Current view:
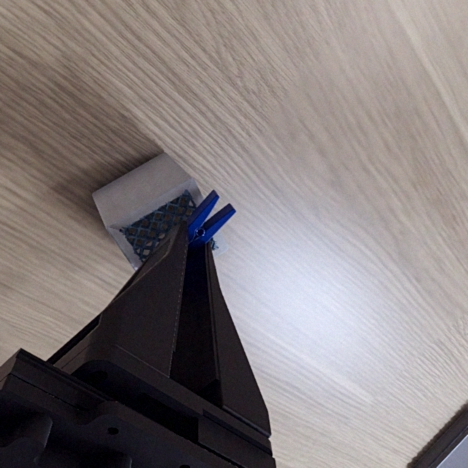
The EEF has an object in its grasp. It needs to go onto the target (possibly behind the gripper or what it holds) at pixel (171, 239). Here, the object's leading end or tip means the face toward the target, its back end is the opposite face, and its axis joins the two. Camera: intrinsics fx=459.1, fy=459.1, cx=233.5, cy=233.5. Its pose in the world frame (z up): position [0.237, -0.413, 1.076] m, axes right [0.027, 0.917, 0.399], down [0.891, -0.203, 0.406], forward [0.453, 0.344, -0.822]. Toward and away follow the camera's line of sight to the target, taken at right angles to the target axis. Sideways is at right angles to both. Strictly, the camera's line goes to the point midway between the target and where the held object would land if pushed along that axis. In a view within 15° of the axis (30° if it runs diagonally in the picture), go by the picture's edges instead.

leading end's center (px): (185, 237)
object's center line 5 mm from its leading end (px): (187, 242)
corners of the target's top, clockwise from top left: (104, 227), (193, 175), (230, 249), (152, 297)
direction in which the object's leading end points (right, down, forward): [-0.24, -0.37, 0.90]
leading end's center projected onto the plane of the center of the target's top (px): (182, 233)
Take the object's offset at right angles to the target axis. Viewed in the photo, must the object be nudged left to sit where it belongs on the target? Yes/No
Yes
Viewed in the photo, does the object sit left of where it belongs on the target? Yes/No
No
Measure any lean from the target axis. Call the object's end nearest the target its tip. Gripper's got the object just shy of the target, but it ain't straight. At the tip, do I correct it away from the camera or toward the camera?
Toward
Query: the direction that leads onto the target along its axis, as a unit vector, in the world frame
[0.00, 0.00, -1.00]
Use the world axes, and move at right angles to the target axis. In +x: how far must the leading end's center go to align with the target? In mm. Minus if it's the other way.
1.3
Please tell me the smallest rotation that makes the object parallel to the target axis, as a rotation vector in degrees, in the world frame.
[-10, 4, 0]
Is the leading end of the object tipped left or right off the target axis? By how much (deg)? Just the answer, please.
7° right
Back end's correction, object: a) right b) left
a
